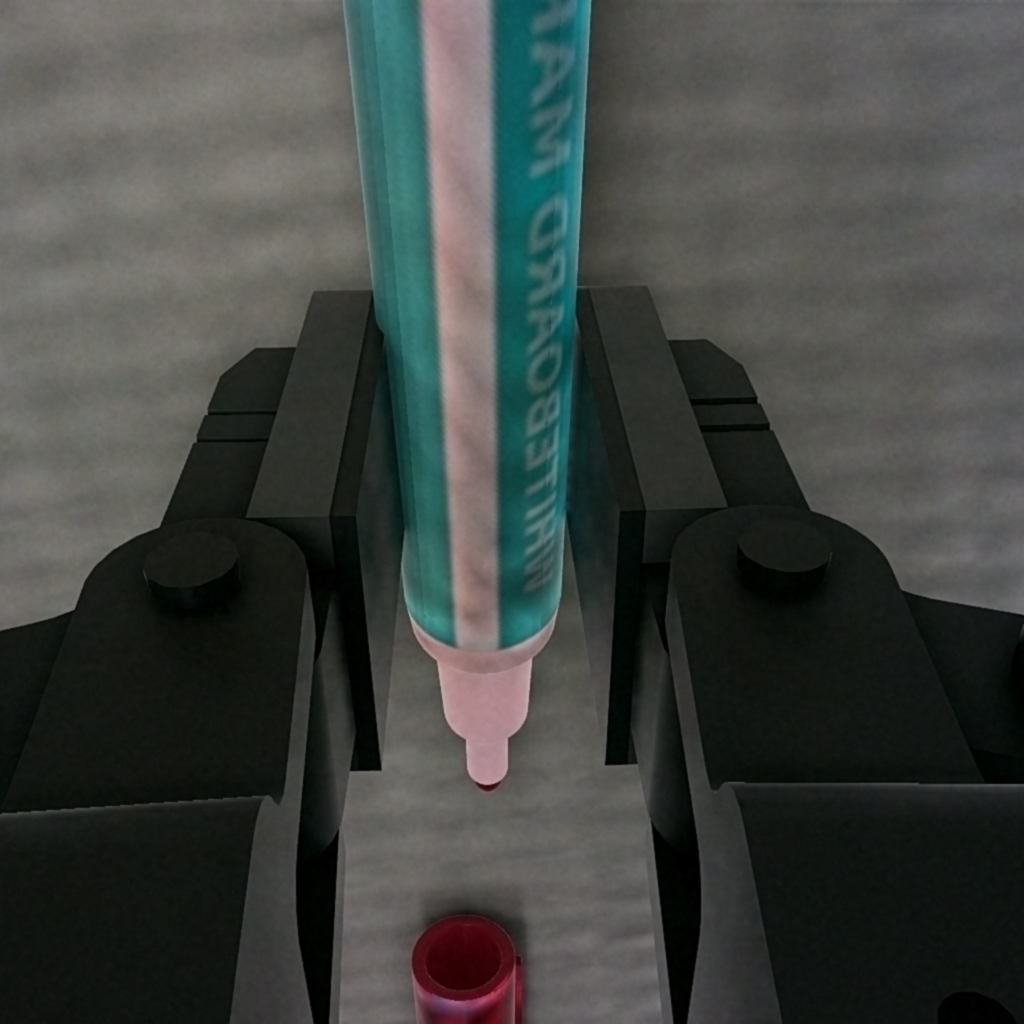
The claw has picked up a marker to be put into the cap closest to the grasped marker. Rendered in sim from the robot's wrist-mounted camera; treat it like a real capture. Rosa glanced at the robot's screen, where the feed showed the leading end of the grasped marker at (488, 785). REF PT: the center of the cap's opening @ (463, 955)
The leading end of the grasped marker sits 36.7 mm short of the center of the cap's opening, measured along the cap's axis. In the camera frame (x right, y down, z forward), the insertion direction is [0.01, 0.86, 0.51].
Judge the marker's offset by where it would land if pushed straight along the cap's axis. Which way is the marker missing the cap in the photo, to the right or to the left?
It's missing it to the right.

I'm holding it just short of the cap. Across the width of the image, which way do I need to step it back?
To the left.

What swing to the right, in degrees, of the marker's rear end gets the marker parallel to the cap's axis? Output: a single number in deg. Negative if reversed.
0

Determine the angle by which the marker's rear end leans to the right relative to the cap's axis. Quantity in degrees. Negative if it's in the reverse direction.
0

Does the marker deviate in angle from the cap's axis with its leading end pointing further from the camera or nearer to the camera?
Further

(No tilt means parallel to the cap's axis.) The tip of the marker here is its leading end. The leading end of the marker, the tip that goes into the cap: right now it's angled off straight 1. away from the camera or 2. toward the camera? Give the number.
1

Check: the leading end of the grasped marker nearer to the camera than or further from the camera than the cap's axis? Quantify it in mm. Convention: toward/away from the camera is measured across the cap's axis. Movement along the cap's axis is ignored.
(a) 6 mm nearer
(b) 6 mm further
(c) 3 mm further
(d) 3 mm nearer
d

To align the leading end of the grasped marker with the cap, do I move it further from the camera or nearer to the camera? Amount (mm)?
Further, 3 mm

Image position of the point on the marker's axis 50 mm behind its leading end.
(481, 536)

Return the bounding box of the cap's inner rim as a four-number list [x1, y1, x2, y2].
[424, 924, 501, 988]

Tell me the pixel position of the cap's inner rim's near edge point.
(464, 989)

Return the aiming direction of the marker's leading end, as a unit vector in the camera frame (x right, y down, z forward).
[0.00, 0.67, 0.74]

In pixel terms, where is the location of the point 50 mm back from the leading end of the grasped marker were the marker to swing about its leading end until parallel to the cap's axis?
(478, 446)

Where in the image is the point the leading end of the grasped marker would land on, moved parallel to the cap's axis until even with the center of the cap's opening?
(493, 968)
